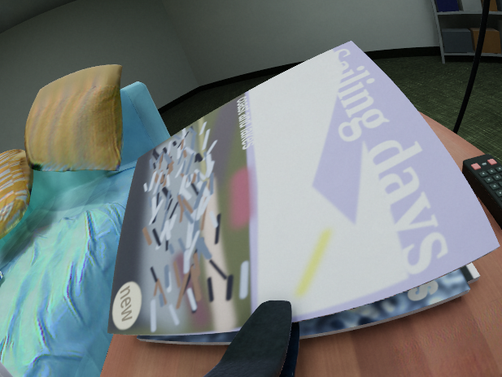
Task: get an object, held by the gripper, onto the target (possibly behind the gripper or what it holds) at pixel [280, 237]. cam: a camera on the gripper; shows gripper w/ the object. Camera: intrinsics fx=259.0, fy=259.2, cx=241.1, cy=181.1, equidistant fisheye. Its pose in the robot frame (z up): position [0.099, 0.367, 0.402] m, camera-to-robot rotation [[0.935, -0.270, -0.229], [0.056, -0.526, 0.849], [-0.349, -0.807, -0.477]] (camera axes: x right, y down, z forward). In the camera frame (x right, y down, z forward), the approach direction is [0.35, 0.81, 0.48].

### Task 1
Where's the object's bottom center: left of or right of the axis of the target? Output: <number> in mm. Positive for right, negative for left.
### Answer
-14.9
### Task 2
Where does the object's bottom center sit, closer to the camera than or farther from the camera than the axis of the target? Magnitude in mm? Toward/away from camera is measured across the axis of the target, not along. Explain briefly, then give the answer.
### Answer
Bottom at (237, 183), target at (280, 237)
Gap along the axis ≈ 76.3 mm
Pushed straight on, it lands at (268, 253)
Its miss has a component of 11.1 px closer to the camera
Scale that way ≈ 0.77 px/mm
Offset = 11.1 / 0.77 = 14.4 mm
So: closer, 14.4 mm
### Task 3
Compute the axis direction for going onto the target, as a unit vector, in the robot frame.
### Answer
[0.00, 0.00, -1.00]
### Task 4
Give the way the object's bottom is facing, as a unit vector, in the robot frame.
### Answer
[0.19, 0.34, -0.92]
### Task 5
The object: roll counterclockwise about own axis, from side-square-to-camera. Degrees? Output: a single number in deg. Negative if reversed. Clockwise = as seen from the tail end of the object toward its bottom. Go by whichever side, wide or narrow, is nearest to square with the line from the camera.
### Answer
-32
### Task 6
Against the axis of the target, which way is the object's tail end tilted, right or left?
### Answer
left
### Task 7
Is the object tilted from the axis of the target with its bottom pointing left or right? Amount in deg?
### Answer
right, 15 degrees
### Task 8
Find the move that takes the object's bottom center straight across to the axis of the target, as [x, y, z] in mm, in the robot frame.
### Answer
[11.1, 17.5, 0.0]
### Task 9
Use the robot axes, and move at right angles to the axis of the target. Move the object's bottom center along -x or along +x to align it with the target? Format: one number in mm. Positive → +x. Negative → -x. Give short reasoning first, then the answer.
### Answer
Move right ≈ 14.9 mm, along [0.97, 0.23, 0.00]
Move farther from the camera ≈ 14.4 mm, along [-0.23, 0.97, 0.00]
x: 14.9 × 0.97 + 14.4 × -0.23 = 11.1 mm
So: 11.1
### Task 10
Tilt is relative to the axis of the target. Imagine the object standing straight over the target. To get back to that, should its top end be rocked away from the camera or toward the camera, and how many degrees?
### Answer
Away from the camera, 18 degrees.
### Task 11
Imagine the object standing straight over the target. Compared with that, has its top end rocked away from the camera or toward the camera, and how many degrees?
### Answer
Toward the camera, 18 degrees.
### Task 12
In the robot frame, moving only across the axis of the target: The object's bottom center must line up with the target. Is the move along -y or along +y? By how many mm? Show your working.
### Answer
Move right ≈ 14.9 mm, along [0.97, 0.23, 0.00]
Move farther from the camera ≈ 14.4 mm, along [-0.23, 0.97, 0.00]
y: 14.9 × 0.23 + 14.4 × 0.97 = 17.4 mm
So: +y, 17.4 mm
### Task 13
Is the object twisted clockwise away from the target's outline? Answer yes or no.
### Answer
Yes
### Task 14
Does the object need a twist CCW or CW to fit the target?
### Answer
It needs a 2° twist CCW.
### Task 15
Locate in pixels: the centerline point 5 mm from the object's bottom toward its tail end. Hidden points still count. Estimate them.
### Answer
(234, 180)
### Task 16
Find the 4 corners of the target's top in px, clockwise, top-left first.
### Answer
(177, 205), (378, 148), (478, 283), (124, 347)
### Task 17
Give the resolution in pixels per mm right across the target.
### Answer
1.1
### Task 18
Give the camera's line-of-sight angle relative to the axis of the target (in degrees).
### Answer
47 degrees
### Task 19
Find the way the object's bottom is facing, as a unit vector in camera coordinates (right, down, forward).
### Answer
[0.52, 0.51, 0.69]
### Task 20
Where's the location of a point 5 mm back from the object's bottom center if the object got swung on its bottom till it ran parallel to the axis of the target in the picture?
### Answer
(235, 177)
